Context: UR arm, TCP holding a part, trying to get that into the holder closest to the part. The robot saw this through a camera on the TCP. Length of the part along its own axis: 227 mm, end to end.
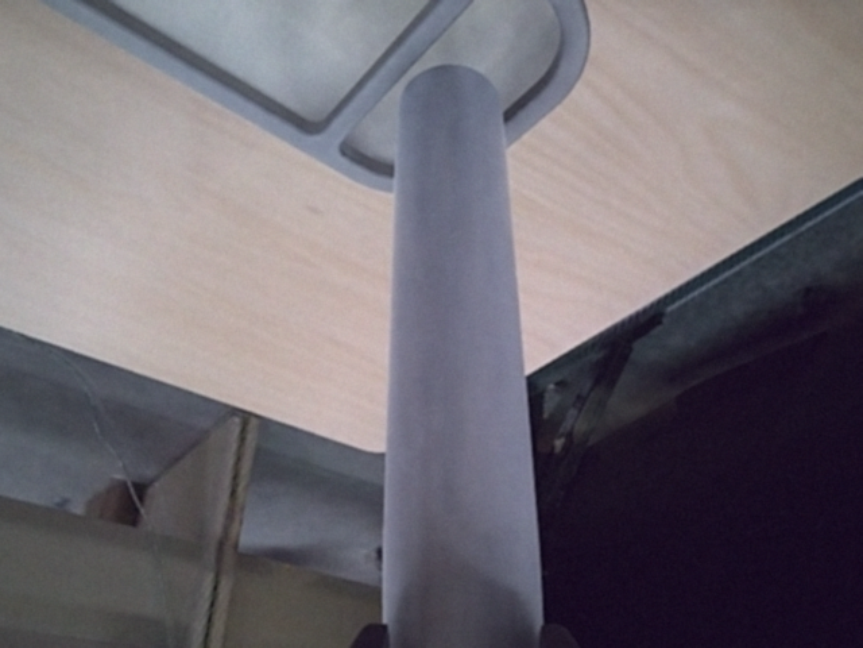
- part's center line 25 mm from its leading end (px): [451, 178]
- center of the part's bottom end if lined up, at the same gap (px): [456, 111]
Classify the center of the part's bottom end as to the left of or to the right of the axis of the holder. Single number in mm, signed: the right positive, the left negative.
-1.7
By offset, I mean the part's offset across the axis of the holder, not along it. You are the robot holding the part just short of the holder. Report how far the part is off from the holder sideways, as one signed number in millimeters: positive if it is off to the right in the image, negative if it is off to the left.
-1.7 mm
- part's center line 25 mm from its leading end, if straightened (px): [448, 179]
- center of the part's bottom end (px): [449, 105]
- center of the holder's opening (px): [456, 101]
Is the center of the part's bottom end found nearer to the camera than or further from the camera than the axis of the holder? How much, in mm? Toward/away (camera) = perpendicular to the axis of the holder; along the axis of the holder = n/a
nearer, 1.9 mm
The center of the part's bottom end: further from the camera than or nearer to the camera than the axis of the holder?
nearer
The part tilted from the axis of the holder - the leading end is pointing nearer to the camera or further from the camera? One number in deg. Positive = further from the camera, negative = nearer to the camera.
1
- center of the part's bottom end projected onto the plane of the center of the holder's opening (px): [449, 94]
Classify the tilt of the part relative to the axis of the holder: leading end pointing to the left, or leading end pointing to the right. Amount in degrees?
left, 1°
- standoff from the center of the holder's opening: 3.9 mm
